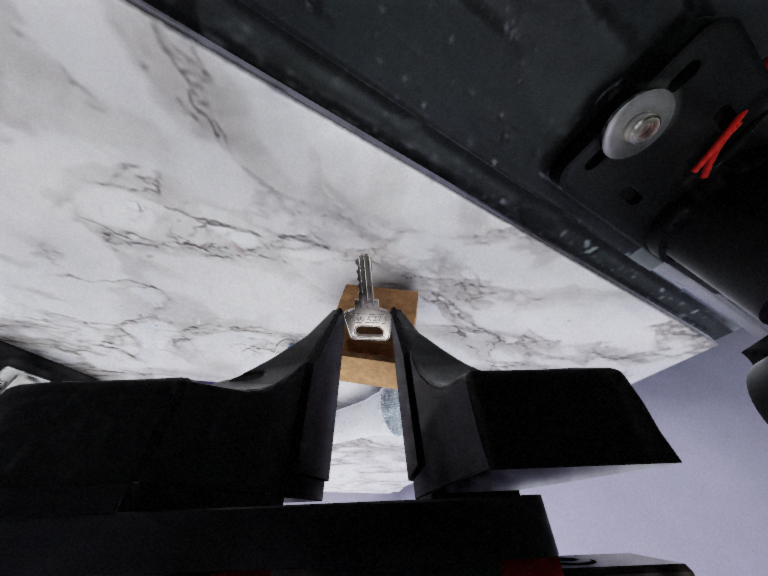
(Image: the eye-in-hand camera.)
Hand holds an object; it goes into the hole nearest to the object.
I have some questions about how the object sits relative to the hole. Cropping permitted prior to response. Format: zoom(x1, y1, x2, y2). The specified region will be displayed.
zoom(280, 220, 430, 370)
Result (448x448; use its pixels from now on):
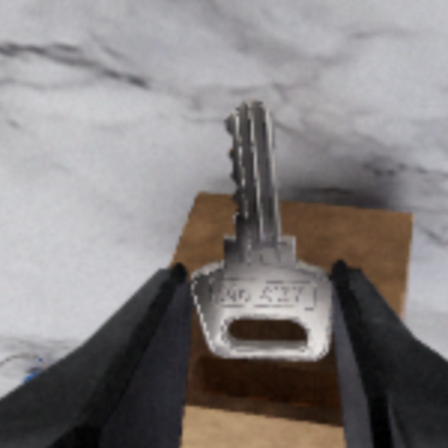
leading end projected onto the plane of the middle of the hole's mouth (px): [271, 380]
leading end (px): [268, 356]
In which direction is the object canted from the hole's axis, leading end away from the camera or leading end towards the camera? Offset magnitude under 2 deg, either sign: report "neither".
towards
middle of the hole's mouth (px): [271, 383]
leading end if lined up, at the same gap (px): [268, 358]
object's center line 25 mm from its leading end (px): [259, 244]
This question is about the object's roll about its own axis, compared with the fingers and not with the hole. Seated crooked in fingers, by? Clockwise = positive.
+7°
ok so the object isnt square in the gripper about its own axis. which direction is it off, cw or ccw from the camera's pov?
cw
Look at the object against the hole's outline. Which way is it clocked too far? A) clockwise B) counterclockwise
B
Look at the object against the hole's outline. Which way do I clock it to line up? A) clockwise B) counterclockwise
A
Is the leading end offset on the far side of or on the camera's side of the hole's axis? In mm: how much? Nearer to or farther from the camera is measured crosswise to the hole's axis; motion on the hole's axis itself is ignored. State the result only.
0.5 mm to the far side
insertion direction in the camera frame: [0.03, 0.72, 0.70]
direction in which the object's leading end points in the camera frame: [0.04, 0.85, 0.53]
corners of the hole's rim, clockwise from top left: [197, 355], [355, 376], [350, 412], [186, 390]
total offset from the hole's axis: 0.5 mm
